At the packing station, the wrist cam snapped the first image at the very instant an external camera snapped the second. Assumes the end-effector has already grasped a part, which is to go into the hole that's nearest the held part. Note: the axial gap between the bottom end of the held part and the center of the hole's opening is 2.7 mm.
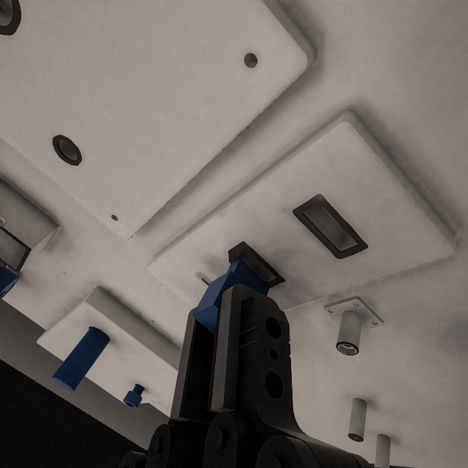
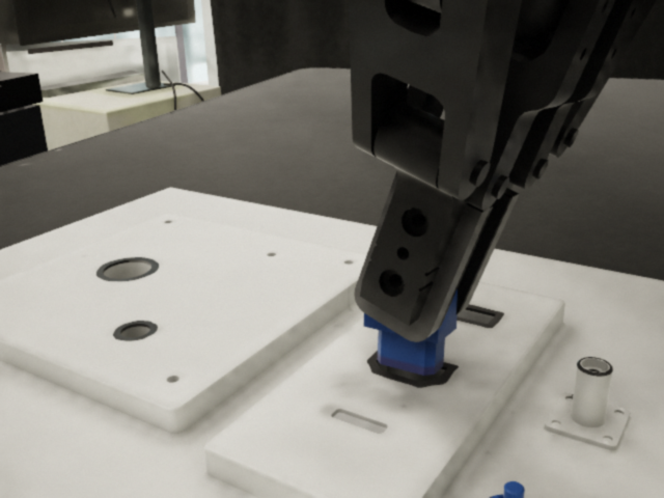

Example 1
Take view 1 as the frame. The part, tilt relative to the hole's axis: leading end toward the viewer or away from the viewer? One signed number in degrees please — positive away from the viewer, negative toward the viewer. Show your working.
If it were straight, the part would be seen about 53° from end-on
It's seen about 46° from end-on
Its back end leans 53 - 46 = 7° toward the viewer, so its leading end points away from the viewer
Answer: 7
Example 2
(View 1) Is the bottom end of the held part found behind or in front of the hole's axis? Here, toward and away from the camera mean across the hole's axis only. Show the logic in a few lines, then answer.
View 1: leading end at [248, 276], hole at [252, 267]
View 2: leading end at [408, 364], hole at [407, 367]
Let g be the gap along the axis, d the offset away from view 1's camera, and s the offset to the right in view 1
s ≈ 0.1 mm
In view 1 it looks 4.0 mm out along the axis: 0.78 g + 0.63 d = 4.0
In view 2 it looks 0.7 mm out along the axis: 0.85 g - 0.52 d = 0.7
Solving: g = 2.7 mm, d = 3.0 mm
Answer: Behind
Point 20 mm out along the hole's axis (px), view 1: [233, 307]
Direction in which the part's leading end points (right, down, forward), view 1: [0.32, -0.57, 0.76]
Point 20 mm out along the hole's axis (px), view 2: [408, 300]
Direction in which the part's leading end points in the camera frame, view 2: [0.00, 0.96, 0.27]
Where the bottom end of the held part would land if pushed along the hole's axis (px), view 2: [408, 373]
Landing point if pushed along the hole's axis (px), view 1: [250, 271]
